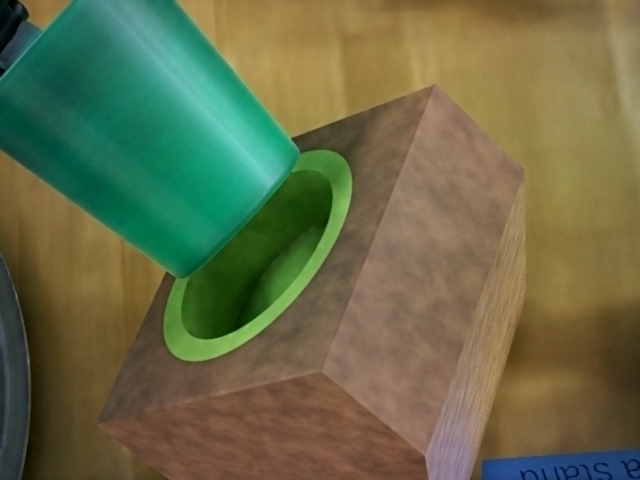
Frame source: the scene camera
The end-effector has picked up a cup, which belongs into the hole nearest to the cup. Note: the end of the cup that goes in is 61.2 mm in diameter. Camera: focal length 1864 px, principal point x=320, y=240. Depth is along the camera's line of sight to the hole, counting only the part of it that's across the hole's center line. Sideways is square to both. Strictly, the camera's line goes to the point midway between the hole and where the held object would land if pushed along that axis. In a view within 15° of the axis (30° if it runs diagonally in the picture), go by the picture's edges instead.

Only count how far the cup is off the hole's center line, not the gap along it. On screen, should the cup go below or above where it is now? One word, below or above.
below
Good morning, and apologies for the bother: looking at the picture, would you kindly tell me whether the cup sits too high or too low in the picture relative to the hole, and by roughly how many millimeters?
Too high, by 5.9 mm
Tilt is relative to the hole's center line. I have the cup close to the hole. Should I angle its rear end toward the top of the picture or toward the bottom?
Bottom
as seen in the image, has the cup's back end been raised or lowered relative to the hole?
it's been raised.
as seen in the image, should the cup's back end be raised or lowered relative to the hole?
it should be lowered.
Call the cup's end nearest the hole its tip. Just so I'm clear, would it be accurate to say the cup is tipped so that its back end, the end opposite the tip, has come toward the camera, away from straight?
No
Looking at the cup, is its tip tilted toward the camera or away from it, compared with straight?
toward
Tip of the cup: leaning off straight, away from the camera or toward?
Toward
